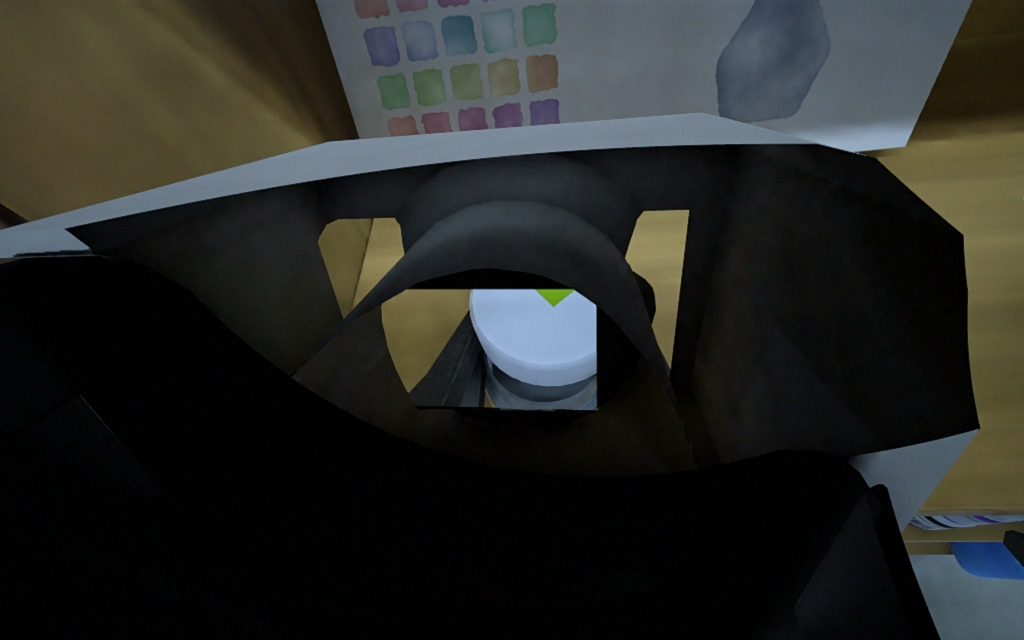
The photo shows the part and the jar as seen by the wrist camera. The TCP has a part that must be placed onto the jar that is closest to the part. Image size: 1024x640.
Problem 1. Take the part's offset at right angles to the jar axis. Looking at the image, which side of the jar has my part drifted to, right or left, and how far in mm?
Right, 2.7 mm

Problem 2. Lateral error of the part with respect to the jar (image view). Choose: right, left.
Right

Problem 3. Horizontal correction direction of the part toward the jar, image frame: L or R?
L

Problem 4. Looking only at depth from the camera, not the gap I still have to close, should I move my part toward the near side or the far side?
Toward the near side.

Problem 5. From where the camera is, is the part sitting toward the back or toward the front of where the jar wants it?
back

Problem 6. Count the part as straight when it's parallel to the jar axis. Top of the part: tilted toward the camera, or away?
Toward

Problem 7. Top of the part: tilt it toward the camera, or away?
Away

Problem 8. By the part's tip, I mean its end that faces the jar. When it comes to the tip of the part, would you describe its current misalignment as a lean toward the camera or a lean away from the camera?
Away
